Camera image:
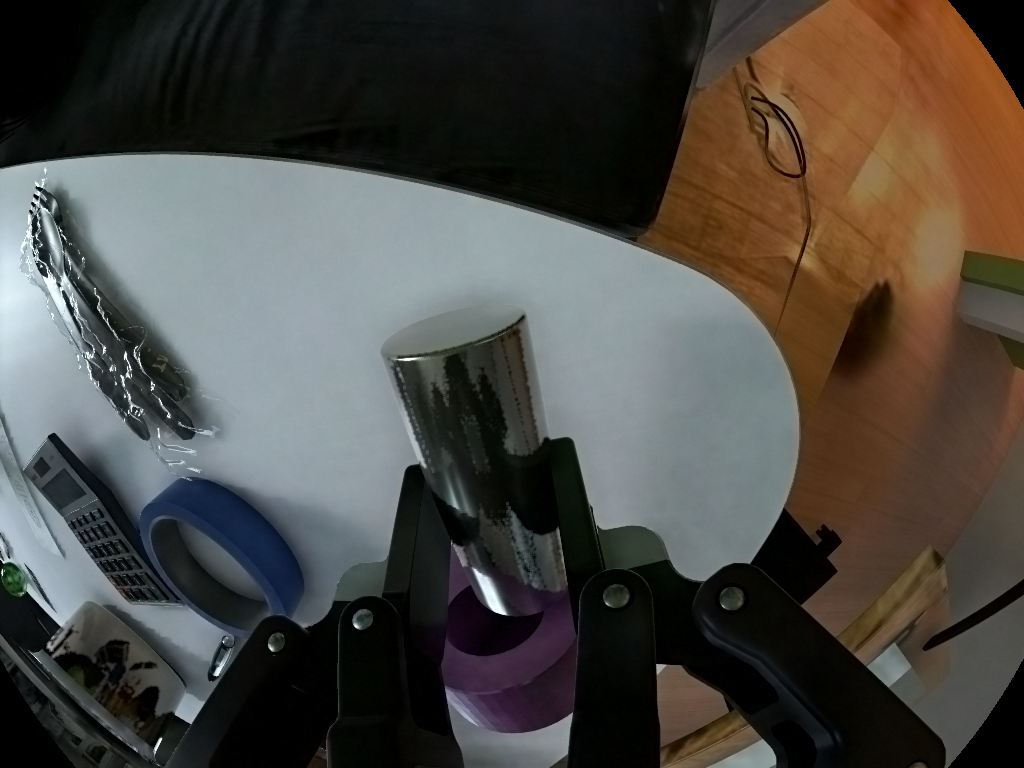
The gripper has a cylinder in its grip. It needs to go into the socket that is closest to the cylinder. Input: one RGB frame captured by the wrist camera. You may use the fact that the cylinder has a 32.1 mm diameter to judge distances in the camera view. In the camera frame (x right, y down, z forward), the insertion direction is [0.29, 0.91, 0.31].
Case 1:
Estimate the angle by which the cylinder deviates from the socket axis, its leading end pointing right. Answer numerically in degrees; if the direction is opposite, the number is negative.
-3
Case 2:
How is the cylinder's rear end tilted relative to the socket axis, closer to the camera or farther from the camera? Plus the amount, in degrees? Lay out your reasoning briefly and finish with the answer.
If it were straight, the cylinder would be seen about 46° from end-on
It's seen about 39° from end-on
Its rear end leans 46 - 39 = 7° closer to the camera, so its leading end points farther from the camera
Answer: Closer, 7°
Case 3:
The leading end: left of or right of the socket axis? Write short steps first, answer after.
Leading end at (522, 575), socket at (492, 612)
Gap along the axis ≈ 7.5 mm
Pushed straight in, it lands at (528, 590)
Its miss has a component of 42.5 px right
Scale that way ≈ 3.08 px/mm
Offset = 42.5 / 3.08 = 13.8 mm
Answer: Right
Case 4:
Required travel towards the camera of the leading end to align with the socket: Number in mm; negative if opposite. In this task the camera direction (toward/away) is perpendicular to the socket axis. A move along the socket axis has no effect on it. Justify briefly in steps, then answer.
Leading end at (522, 575), socket at (492, 612)
Gap along the axis ≈ 7.5 mm
Pushed straight in, it lands at (528, 590)
Its miss has a component of 5.8 px farther from the camera
Scale that way ≈ 2.18 px/mm
Offset = 5.8 / 2.18 = 2.7 mm
Answer: 2.7
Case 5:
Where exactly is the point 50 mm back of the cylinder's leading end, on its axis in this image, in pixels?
(485, 449)
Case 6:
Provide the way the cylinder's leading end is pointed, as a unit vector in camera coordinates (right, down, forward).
[0.20, 0.89, 0.41]
